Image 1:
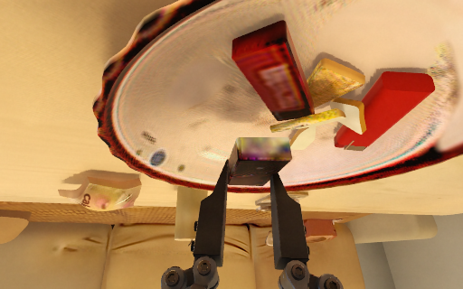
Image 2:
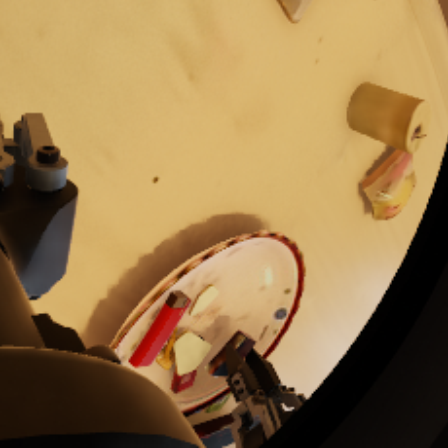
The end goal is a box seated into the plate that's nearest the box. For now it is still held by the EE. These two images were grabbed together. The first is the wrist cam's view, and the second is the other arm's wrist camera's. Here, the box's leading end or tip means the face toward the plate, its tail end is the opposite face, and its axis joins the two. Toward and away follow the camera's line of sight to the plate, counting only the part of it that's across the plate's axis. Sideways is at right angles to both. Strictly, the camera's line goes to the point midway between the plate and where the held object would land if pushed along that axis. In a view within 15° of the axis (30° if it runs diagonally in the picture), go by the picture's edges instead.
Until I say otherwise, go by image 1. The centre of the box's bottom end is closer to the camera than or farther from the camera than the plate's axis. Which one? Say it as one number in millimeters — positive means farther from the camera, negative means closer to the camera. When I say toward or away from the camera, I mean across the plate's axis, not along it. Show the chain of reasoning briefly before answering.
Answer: Image 1: leading end at (252, 154), plate at (297, 150)
Image 2: leading end at (228, 351), plate at (210, 341)
Let g be the gap along the axis, d the offset away from image 1's camera, and s the offset to the right in image 1
s ≈ -28.1 mm
In image 1 it looks -1.9 mm out along the axis: 0.92 g + 0.38 d + 0.04 s = -1.9
In image 2 it looks 6.6 mm across the axis (right is positive): 0.78 d - 0.63 s = 6.6
Solving: g = 5.0 mm, d = -14.2 mm
So: -14.2
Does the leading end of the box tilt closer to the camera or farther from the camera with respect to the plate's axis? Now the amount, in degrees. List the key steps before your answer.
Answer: If it were straight, the box would be seen about 67° from end-on
It's seen about 67° from end-on
Its tail end leans 67 - 67 = 0°
So: 0°
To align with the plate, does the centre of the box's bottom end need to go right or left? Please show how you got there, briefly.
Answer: Leading end at (252, 154), plate at (297, 150)
Gap along the axis ≈ 4.9 mm
Pushed straight in, it lands at (251, 147)
Its miss has a component of 45.4 px left
Scale that way ≈ 1.62 px/mm
Offset = 45.4 / 1.62 = 28.0 mm
So: Right
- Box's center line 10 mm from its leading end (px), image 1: (253, 170)
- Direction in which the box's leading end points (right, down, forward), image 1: [-0.04, -0.90, 0.44]
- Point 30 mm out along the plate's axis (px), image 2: (226, 360)
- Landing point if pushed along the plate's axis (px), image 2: (225, 348)
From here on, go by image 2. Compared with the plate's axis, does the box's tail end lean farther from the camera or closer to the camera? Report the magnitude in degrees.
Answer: 0°
